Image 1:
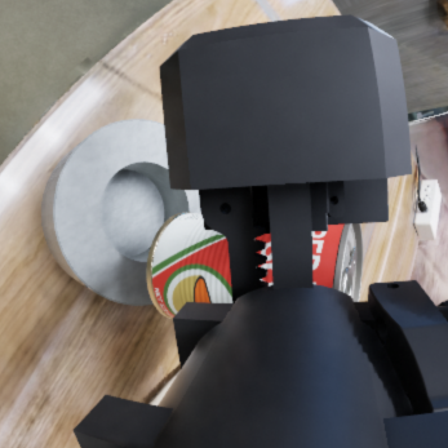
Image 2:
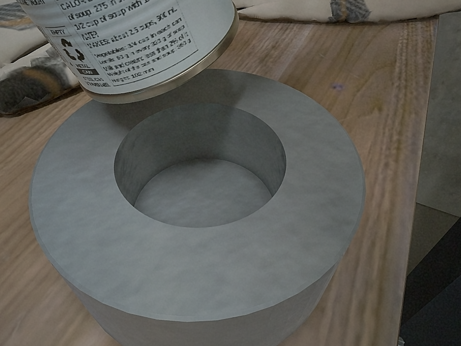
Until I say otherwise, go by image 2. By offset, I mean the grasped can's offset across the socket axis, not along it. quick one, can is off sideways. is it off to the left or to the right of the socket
to the left

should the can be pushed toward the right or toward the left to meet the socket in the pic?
toward the right

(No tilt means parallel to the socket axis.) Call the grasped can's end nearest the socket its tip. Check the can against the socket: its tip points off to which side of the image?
Right

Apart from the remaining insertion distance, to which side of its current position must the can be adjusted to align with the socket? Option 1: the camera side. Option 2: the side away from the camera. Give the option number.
1

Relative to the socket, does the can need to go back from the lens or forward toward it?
Forward toward the lens, 34 mm.
